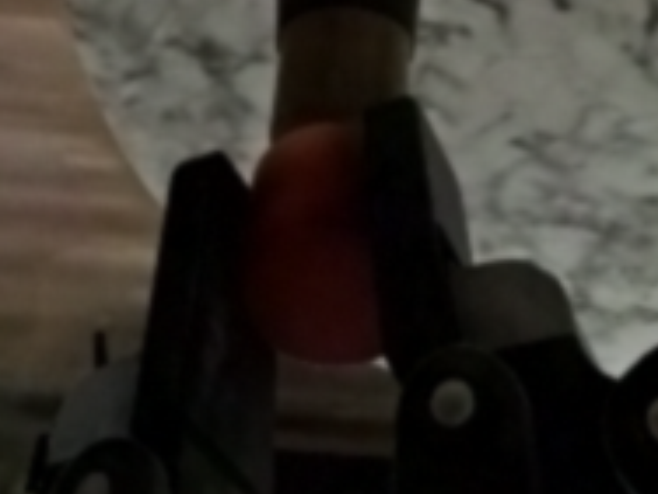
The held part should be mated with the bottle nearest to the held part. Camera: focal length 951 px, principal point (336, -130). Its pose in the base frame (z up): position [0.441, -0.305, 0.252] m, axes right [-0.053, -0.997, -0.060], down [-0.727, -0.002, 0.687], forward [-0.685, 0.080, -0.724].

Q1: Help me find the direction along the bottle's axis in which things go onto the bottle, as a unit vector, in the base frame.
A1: [0.00, 0.00, -1.00]
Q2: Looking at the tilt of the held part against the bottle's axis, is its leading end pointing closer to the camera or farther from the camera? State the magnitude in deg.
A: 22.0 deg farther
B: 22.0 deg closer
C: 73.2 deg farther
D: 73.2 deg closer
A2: A
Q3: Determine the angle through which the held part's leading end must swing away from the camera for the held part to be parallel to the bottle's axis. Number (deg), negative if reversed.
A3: -22.0
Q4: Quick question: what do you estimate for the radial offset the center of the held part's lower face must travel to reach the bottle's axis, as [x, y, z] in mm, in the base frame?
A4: [1.6, -0.1, 0.0]
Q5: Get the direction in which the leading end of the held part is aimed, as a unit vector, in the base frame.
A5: [-0.38, 0.01, -0.93]
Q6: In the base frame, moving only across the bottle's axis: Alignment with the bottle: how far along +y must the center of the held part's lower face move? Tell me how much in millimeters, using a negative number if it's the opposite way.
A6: -0.1
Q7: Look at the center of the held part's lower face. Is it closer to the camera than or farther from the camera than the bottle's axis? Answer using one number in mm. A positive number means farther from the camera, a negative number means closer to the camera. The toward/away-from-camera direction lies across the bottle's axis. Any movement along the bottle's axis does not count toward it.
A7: 1.6
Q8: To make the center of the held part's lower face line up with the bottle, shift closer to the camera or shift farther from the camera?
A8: closer
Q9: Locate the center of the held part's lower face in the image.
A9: (335, 194)
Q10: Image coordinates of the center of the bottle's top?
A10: (338, 143)
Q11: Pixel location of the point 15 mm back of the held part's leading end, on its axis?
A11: (328, 272)
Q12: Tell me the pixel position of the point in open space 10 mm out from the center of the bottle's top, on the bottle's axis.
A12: (334, 206)
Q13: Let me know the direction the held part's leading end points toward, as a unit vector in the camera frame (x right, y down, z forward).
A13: [0.06, -0.36, 0.93]
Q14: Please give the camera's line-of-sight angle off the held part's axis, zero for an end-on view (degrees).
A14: 40.3 deg
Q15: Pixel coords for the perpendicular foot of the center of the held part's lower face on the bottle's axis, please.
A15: (336, 189)
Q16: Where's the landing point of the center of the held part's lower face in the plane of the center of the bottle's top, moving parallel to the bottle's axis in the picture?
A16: (338, 148)
